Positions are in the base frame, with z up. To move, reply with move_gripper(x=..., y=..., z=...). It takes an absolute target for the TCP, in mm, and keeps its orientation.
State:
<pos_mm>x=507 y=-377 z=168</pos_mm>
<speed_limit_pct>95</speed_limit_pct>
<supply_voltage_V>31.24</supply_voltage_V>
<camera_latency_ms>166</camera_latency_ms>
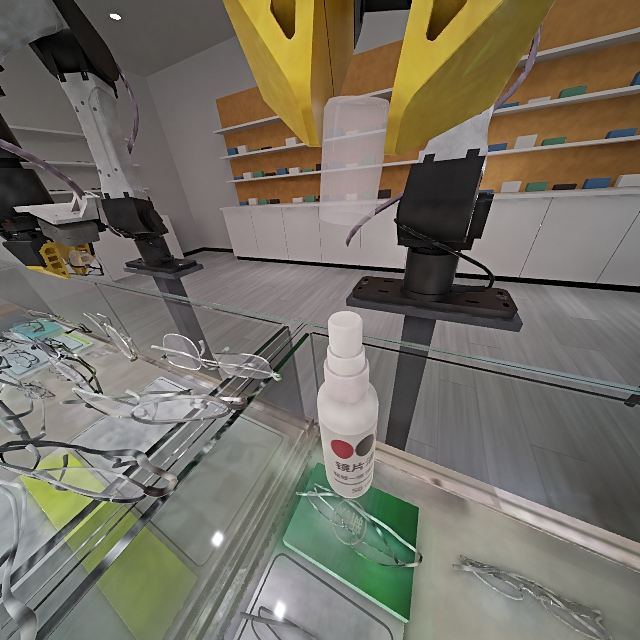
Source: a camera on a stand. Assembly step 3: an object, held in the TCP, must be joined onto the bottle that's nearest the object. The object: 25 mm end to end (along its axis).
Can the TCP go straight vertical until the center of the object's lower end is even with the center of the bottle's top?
move_gripper(x=507, y=-377, z=135)
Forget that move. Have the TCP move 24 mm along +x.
move_gripper(x=531, y=-377, z=168)
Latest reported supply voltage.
31.24 V
